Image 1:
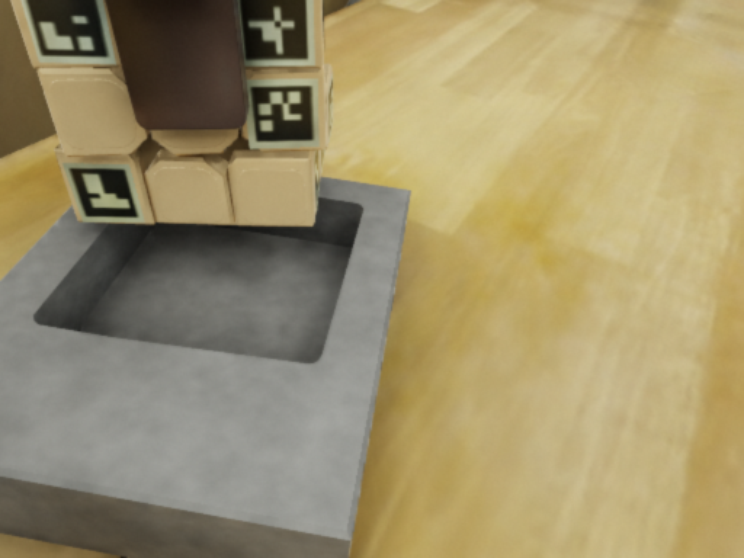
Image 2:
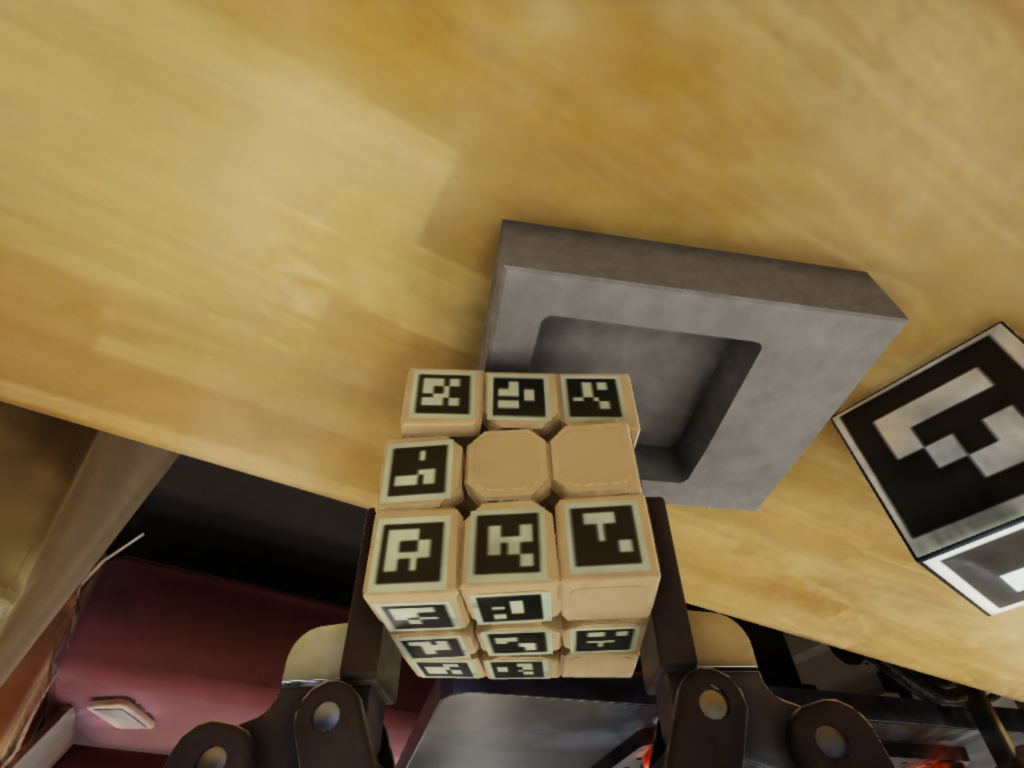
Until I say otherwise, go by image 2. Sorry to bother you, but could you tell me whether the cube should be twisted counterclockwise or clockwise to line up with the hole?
Clockwise
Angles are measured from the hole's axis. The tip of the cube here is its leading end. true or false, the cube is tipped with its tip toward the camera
true
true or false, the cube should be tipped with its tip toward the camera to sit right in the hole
false
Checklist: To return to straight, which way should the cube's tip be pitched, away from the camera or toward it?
The tip should be pitched 4° away from the camera.
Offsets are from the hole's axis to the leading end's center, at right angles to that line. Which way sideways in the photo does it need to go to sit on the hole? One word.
right
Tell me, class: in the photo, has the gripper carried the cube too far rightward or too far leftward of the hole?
It has carried it too far leftward.
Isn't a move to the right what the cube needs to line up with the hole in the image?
Yes
